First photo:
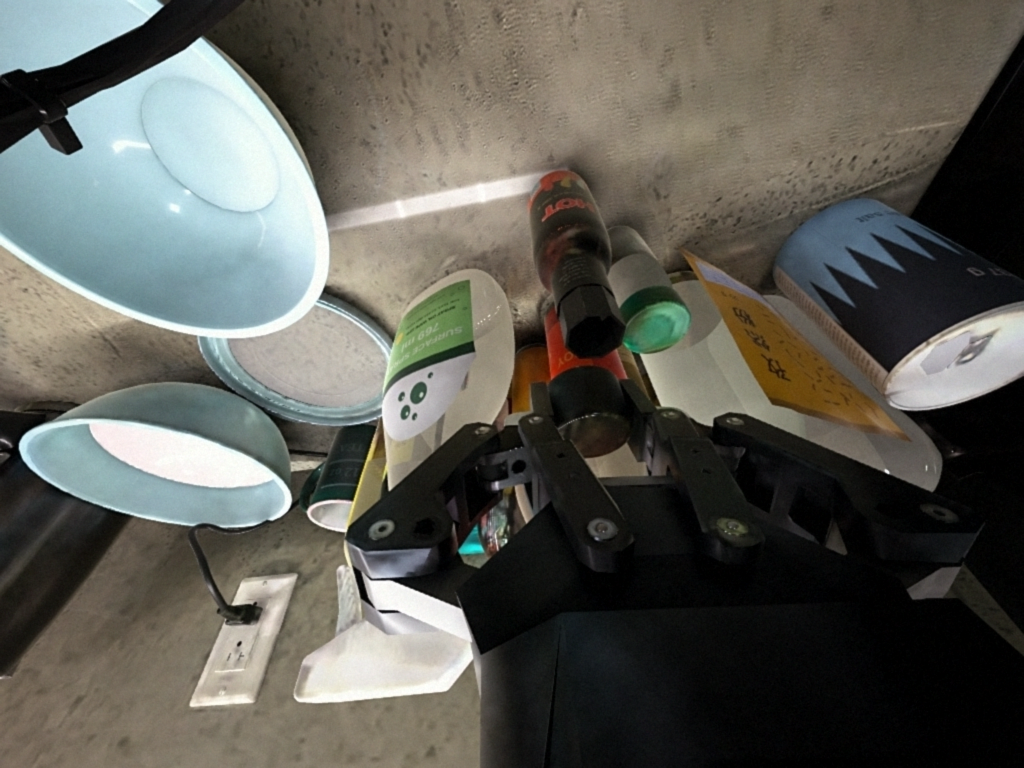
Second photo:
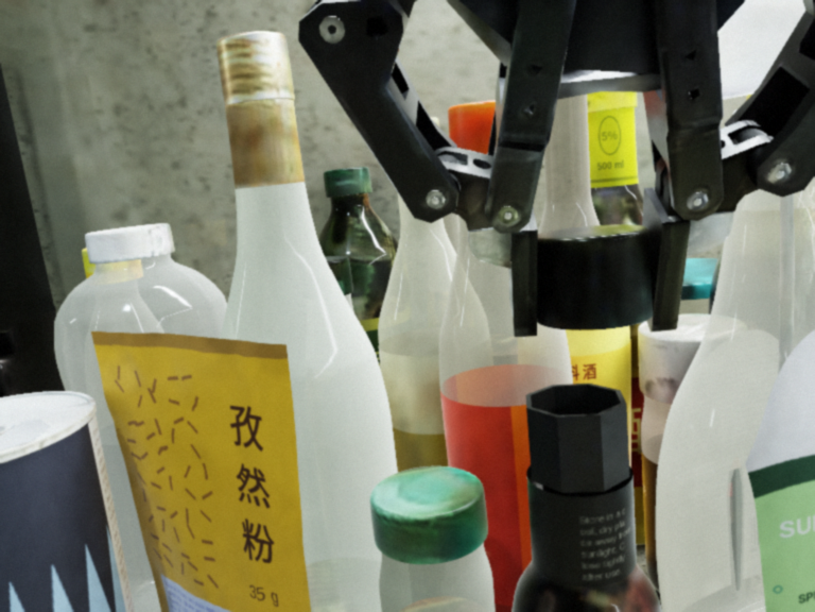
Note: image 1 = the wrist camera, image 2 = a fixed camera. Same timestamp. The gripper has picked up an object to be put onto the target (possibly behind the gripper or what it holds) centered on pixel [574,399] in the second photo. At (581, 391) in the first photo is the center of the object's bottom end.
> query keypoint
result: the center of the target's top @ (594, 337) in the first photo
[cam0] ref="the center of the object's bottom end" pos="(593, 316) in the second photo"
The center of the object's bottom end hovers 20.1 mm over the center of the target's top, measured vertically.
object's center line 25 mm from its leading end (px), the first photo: (591, 437)
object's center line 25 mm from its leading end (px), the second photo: (588, 232)
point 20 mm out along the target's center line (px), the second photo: (570, 330)
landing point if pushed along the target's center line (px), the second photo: (596, 381)
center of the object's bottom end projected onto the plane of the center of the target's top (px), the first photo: (574, 361)
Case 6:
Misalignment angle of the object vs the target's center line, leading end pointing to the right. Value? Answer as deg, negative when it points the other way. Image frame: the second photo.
0
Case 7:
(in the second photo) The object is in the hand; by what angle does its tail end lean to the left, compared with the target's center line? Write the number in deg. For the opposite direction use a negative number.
0
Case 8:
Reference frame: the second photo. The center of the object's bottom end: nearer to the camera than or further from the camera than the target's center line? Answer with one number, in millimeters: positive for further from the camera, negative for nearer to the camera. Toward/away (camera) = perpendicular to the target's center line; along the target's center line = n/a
15
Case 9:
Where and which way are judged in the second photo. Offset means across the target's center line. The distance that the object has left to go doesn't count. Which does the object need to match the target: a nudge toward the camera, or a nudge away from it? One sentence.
It needs a nudge toward the camera.
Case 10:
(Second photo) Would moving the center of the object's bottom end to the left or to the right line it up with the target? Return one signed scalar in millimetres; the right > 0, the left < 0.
-7
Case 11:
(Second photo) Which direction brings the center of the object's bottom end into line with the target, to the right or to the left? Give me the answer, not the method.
left
